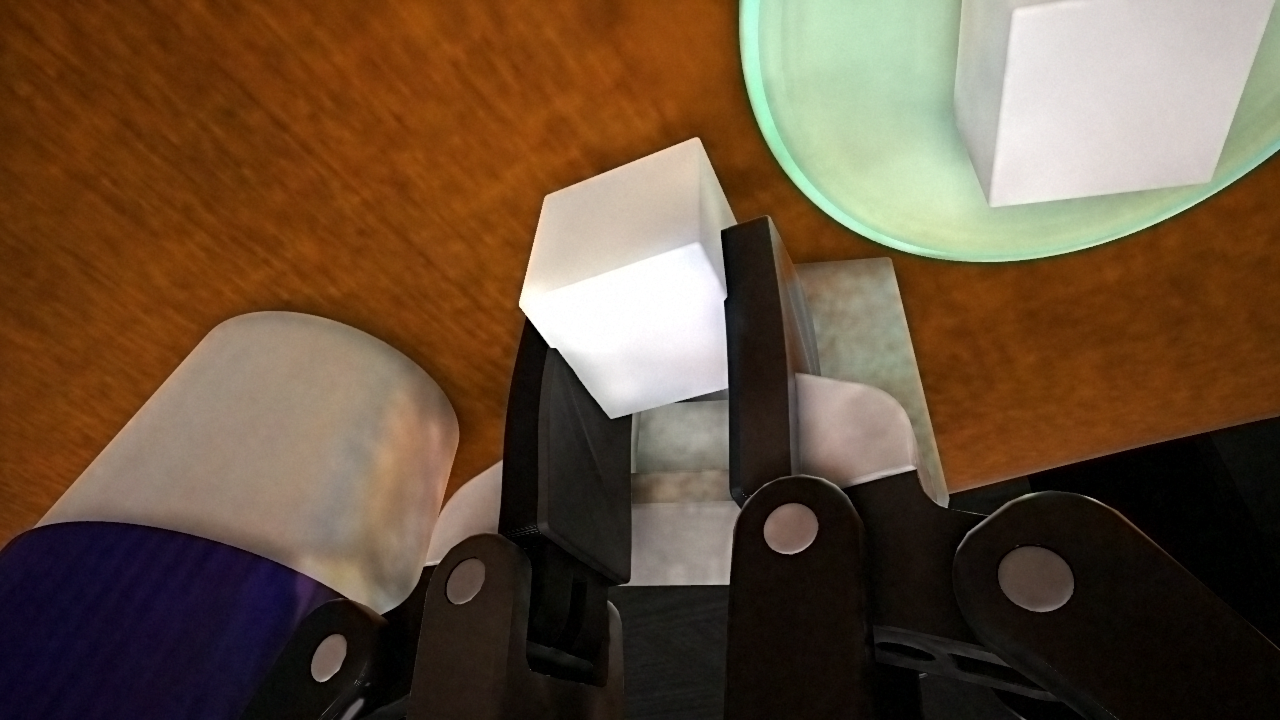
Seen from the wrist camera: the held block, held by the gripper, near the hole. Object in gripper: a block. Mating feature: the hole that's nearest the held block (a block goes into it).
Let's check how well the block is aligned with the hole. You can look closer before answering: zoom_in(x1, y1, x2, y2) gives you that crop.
zoom_in(480, 120, 940, 580)
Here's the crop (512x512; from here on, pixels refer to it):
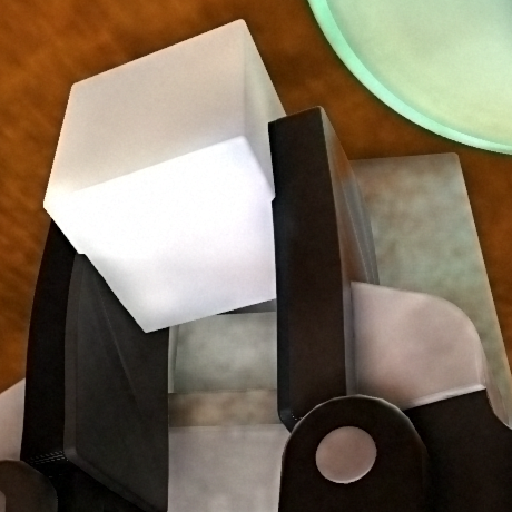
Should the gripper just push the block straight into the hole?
Not yet. Tilt the block's rear end 15° right and 3° closer to the camera, pivoting on its leading end. Then guide it straight in.
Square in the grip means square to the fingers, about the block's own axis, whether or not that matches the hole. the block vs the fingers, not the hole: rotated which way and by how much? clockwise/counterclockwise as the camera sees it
counterclockwise, 2°
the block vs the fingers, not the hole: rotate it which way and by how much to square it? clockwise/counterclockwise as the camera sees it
clockwise, 2°
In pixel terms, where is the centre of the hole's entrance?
x=242, y=319
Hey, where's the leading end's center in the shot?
x=226, y=245
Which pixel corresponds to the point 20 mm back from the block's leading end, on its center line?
x=162, y=134
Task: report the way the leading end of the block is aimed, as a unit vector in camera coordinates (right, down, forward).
[0.42, 0.65, 0.64]
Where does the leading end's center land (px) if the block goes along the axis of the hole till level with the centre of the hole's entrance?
x=240, y=320
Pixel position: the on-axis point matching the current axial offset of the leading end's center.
x=228, y=244
